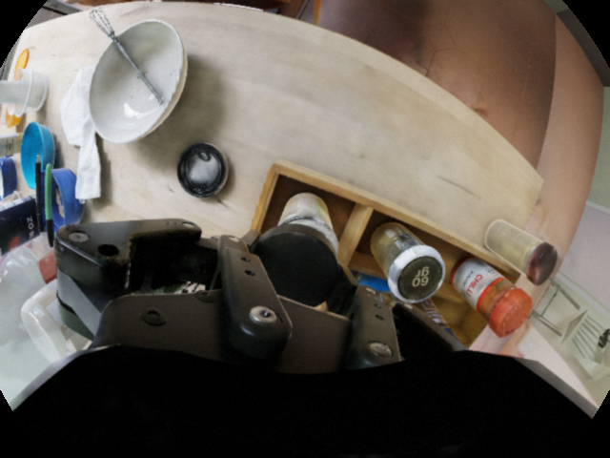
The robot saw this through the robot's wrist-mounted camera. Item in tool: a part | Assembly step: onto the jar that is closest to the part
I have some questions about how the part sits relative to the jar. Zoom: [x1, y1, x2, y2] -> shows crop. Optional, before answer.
[220, 170, 380, 330]
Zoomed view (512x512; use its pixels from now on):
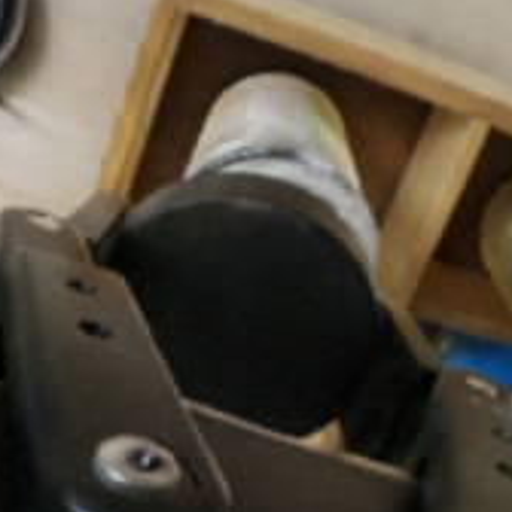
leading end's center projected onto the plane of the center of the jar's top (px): [241, 253]
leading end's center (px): [235, 303]
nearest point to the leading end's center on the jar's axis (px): [265, 327]
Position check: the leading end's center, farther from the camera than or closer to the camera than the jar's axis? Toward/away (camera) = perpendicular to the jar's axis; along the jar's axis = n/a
closer
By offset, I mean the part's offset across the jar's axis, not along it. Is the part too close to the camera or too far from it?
Too close
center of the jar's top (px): [267, 274]
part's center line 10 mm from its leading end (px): [232, 332]
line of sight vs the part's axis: 29°
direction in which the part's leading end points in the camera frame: [0.02, -0.34, 0.94]
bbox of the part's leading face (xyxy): [99, 170, 375, 415]
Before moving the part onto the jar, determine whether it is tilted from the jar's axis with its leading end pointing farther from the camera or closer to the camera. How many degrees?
1° closer
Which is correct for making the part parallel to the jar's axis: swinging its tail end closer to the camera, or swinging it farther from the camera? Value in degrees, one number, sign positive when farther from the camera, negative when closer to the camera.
-1
